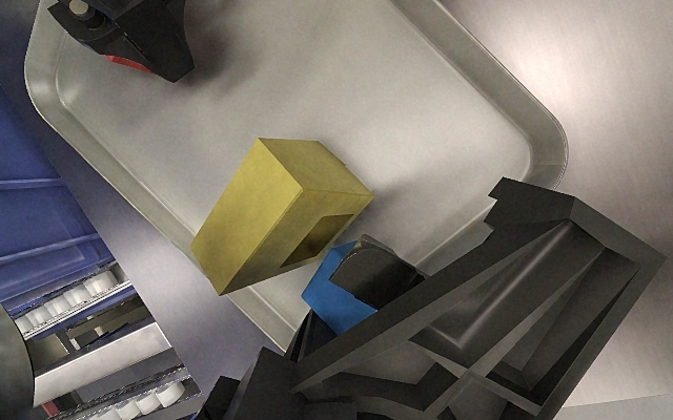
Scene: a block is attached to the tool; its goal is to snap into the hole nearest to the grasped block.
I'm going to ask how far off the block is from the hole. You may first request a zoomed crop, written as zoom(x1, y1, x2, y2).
zoom(250, 170, 380, 300)
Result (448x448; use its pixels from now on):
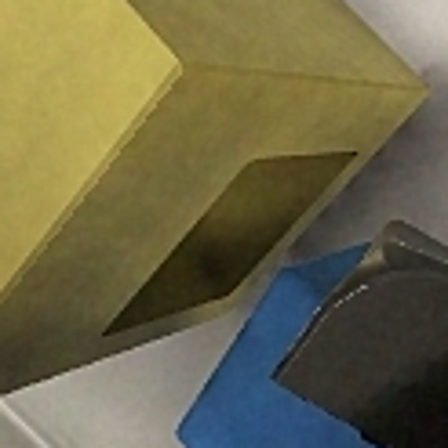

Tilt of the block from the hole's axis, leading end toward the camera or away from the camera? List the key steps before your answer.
If it were straight, the block would be seen about 80° from end-on
It's seen about 75° from end-on
Its rear end leans 80 - 75 = 5° toward the camera, so its leading end points away from the camera
=> away

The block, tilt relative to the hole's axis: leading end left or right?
left

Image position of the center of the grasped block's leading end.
[276, 329]

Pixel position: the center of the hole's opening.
[238, 238]

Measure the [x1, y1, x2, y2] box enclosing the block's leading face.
[168, 237, 371, 436]

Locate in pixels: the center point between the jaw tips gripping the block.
[340, 393]

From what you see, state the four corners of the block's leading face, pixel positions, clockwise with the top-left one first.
[280, 263], [371, 237], [273, 380], [168, 436]

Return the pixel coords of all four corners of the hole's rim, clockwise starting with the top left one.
[250, 158], [360, 151], [229, 296], [96, 339]

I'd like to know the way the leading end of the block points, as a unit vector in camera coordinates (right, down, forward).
[-0.72, -0.58, 0.37]

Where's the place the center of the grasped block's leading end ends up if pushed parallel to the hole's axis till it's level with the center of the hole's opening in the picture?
[223, 265]
